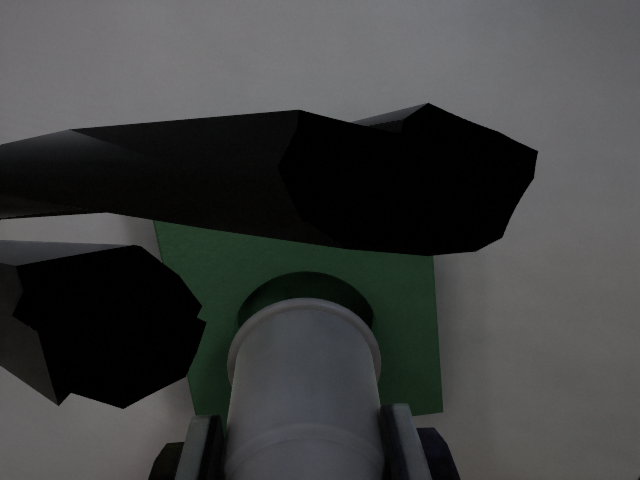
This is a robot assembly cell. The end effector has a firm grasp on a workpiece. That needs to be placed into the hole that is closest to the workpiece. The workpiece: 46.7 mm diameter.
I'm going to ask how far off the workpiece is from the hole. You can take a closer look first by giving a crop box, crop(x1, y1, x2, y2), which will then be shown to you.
crop(90, 110, 460, 480)
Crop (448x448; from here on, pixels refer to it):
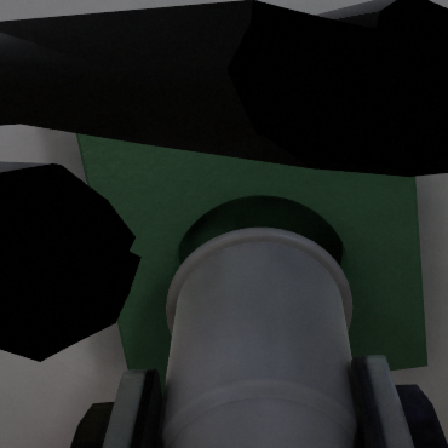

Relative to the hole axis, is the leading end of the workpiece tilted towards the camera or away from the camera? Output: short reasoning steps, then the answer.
Leading end at [259, 305]
30 mm back along its center line: [260, 388]
If it were straight, that would be at [260, 377]
The difference has a component of 10.4 px away from the camera
At about 4.1 px/mm, that's 10.4 / 4.1 = 2.5 mm
Its back end leans asin(2.5 / 30) = 5° that way, so its leading end points towards the camera
Answer: Towards

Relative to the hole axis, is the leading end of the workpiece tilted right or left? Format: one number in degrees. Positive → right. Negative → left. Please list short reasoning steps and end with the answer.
Leading end at [259, 305]
30 mm back along its center line: [260, 388]
If it were straight, that would be at [260, 377]
The difference has a component of 0.4 px right
At about 4.77 px/mm, that's 0.4 / 4.77 = 0.1 mm
Its back end leans asin(0.1 / 30) = 0° that way
Answer: 0
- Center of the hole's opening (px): [261, 279]
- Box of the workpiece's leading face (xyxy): [168, 224, 350, 378]
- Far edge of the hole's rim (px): [261, 357]
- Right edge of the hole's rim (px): [350, 278]
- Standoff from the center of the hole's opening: 15.3 mm
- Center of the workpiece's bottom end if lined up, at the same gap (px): [261, 307]
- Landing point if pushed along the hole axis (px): [259, 277]
